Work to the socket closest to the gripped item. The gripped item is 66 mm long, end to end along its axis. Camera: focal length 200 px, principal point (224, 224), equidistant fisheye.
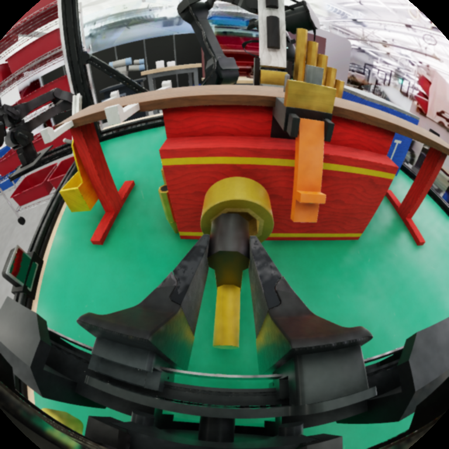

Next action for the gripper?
Move the gripped item 4.2 mm right and 4.1 mm away from the camera. Then guide it straight in.
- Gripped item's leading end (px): (230, 226)
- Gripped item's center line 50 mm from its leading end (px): (226, 303)
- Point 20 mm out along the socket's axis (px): (237, 253)
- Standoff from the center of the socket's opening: 2.7 mm
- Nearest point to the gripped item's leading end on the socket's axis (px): (237, 230)
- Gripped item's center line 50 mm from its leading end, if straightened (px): (227, 304)
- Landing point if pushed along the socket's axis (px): (230, 223)
